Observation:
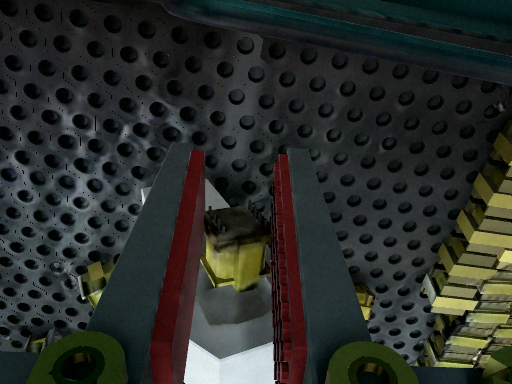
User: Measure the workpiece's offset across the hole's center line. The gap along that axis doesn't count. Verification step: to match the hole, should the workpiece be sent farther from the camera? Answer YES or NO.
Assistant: YES

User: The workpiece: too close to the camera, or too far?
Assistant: Too close

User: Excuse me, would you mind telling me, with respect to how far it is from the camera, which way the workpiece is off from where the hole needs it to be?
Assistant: Too near the camera

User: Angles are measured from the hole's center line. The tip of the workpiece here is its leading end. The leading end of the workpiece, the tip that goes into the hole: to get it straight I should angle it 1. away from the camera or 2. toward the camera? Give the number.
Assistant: 1

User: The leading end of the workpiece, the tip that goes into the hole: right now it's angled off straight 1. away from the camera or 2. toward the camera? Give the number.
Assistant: 2

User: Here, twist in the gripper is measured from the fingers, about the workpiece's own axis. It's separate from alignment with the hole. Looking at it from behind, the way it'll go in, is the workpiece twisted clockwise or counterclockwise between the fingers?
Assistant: counterclockwise

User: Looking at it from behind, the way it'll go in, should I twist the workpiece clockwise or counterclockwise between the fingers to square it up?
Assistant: clockwise

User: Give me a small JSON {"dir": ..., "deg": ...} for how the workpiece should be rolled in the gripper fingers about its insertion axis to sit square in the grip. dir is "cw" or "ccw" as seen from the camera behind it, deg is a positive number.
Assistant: {"dir": "cw", "deg": 22}
